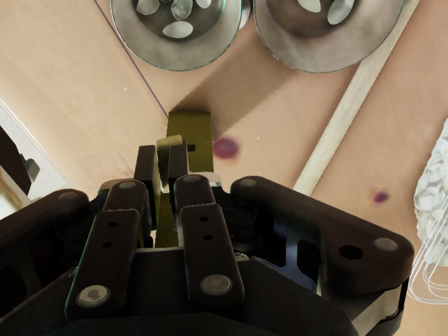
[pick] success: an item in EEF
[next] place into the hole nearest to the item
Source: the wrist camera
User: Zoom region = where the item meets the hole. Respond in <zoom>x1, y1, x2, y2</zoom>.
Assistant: <zoom>140, 120, 250, 230</zoom>
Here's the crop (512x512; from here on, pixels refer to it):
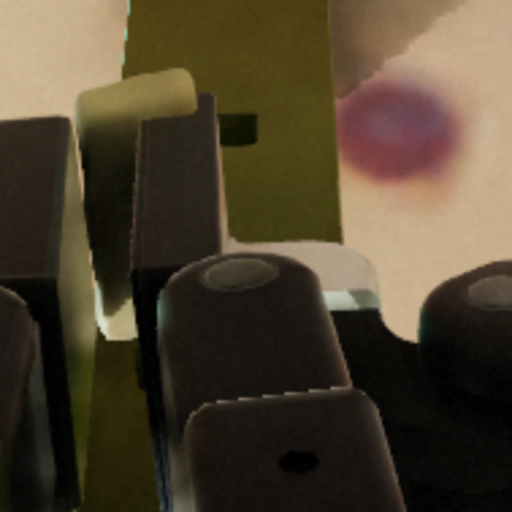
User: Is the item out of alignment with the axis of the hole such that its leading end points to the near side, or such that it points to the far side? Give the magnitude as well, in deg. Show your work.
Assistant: Leading end at (151, 328)
20 mm back along its center line: (138, 154)
If it were straight, that would be at (141, 151)
The difference has a component of 2.1 px to the near side
At about 6.03 px/mm, that's 2.1 / 6.03 = 0.3 mm
Its rear end leans asin(0.3 / 20) = 1° that way, so its leading end points to the far side
Final answer: far side, 1°
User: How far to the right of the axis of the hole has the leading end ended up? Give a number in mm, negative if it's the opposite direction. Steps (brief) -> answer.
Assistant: Leading end at (151, 328), hole at (195, 370)
Gap along the axis ≈ 5.3 mm
Pushed straight in, it lands at (153, 371)
Its miss has a component of 42.6 px left
Scale that way ≈ 10.34 px/mm
Offset = 42.6 / 10.34 = 4.1 mm
Final answer: -4.1
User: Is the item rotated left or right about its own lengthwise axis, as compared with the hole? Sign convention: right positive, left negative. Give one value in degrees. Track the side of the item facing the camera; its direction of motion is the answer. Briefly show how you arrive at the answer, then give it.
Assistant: Across its leading end, its midline runs from (98, 334) to (203, 322)
Matched to the hole, that would run from (98, 329) to (203, 327)
So it's rolled about 9° right
Final answer: 9
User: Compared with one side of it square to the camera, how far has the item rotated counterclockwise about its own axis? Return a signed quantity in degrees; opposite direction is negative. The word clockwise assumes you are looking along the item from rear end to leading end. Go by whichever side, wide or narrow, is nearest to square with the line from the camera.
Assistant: 4
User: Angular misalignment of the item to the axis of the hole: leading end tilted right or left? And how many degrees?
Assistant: right, 1°
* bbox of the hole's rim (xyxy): [134, 347, 259, 393]
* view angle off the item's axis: 51°
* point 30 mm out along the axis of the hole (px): (185, 105)
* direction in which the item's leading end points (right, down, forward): [-0.01, 0.81, 0.59]
